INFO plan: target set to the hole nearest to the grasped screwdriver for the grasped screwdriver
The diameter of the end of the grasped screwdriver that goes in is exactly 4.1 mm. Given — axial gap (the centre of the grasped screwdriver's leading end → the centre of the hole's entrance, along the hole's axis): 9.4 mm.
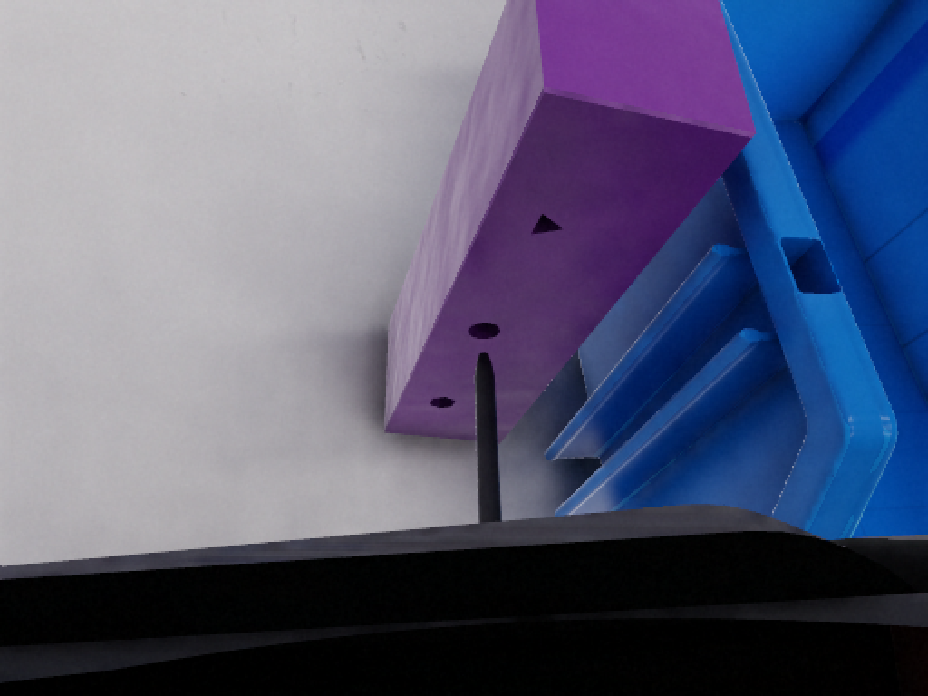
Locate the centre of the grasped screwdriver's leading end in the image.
[483, 353]
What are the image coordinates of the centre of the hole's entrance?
[484, 331]
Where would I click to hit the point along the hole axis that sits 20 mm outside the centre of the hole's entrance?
[486, 413]
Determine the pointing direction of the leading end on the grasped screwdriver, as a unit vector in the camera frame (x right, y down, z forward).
[-0.02, -0.79, 0.62]
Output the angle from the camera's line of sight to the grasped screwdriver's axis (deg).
52
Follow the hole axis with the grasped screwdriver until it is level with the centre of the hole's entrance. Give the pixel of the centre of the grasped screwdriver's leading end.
[482, 315]
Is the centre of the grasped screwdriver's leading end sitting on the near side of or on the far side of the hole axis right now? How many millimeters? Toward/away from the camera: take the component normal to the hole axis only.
6.7 mm to the near side
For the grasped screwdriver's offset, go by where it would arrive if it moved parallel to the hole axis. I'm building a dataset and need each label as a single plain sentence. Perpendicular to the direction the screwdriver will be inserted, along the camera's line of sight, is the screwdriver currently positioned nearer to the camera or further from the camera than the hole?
It is positioned nearer to the camera.
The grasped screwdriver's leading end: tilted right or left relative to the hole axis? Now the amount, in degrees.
0 degrees
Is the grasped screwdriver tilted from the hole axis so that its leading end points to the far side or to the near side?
Far side
